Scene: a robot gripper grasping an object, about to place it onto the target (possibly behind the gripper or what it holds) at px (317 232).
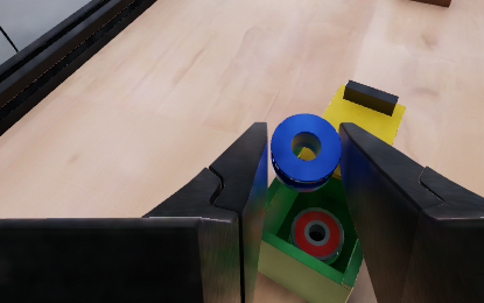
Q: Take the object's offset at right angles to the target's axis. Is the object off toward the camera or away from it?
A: away
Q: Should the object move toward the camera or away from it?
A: toward
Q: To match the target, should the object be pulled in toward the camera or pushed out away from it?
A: Pulled in
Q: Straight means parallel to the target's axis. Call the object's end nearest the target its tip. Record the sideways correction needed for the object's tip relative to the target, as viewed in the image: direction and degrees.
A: Right, 3°
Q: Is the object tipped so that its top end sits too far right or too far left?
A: right
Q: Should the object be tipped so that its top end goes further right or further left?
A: left
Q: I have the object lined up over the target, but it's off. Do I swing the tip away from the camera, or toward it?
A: Toward the camera.
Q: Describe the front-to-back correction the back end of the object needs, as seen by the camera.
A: Leaning away from the camera
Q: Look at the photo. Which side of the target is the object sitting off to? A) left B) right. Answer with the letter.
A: A
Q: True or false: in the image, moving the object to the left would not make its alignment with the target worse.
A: False
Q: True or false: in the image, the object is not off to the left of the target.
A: False
